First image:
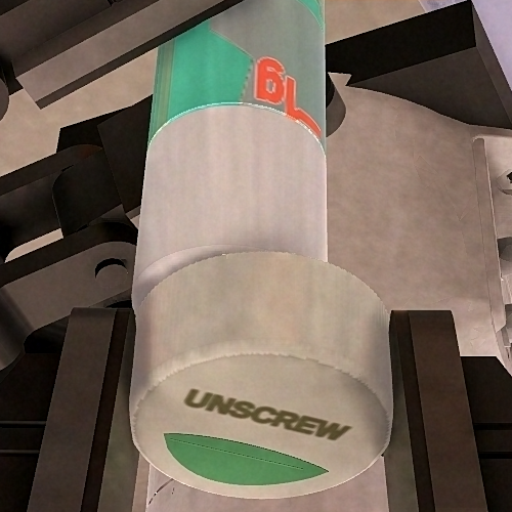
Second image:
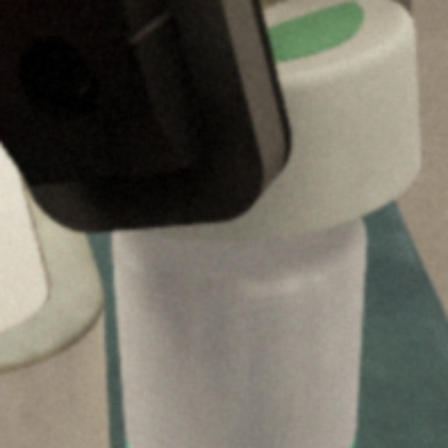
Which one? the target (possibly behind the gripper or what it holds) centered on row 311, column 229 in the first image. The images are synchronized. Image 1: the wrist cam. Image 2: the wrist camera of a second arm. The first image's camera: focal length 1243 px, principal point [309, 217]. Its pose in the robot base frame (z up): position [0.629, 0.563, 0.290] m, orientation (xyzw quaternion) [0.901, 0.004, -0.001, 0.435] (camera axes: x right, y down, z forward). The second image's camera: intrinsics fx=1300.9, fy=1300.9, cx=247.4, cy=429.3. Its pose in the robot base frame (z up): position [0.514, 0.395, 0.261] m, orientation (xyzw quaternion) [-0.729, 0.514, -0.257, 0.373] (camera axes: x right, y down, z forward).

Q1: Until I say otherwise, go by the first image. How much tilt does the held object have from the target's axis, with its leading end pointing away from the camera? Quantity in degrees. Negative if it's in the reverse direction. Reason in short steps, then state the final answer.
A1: If it were straight, the held object would be seen about 57° from end-on
It's seen about 52° from end-on
Its rear end leans 57 - 52 = 5° closer to the camera, so its leading end points farther from the camera
=> 5
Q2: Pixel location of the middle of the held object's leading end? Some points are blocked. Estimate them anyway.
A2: [263, 336]
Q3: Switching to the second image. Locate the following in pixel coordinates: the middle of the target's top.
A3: [238, 222]
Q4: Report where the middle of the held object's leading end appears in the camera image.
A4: [255, 171]
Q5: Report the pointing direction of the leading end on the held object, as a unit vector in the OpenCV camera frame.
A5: [0.09, 0.83, 0.55]
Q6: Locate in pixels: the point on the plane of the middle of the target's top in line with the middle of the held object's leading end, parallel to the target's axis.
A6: [255, 203]
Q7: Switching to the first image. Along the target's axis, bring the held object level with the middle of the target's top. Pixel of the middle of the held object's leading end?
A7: [263, 312]
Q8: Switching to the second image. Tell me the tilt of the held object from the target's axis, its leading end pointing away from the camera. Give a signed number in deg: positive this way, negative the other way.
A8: -3
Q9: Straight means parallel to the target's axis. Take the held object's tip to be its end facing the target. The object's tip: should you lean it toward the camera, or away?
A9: away
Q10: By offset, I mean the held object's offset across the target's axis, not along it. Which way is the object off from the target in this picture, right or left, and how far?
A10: Right, 1.6 mm
